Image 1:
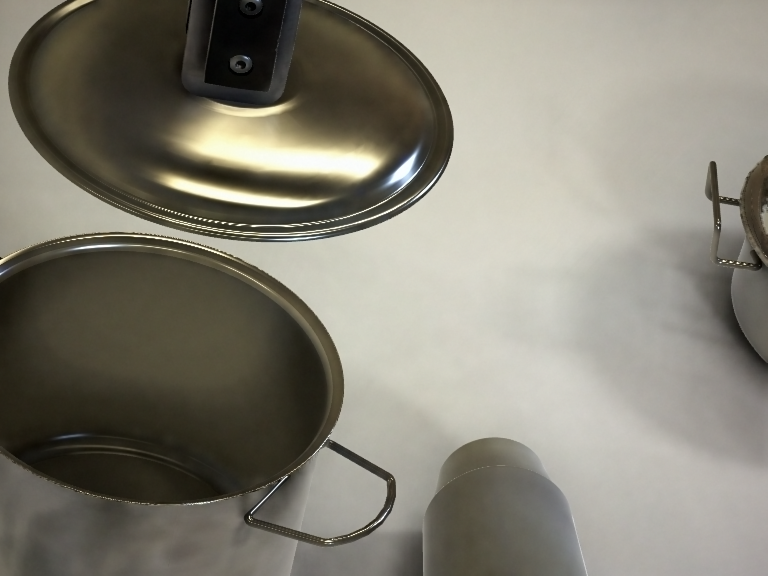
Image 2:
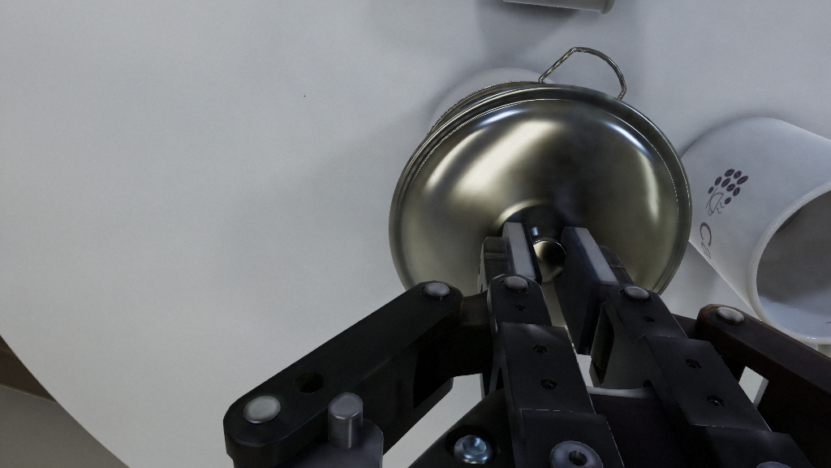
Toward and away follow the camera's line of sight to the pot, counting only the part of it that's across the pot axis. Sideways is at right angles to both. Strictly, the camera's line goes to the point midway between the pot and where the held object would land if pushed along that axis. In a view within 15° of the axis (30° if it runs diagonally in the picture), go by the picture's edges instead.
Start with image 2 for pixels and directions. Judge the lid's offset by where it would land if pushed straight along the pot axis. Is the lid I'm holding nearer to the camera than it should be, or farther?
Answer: It's nearer than it should be.
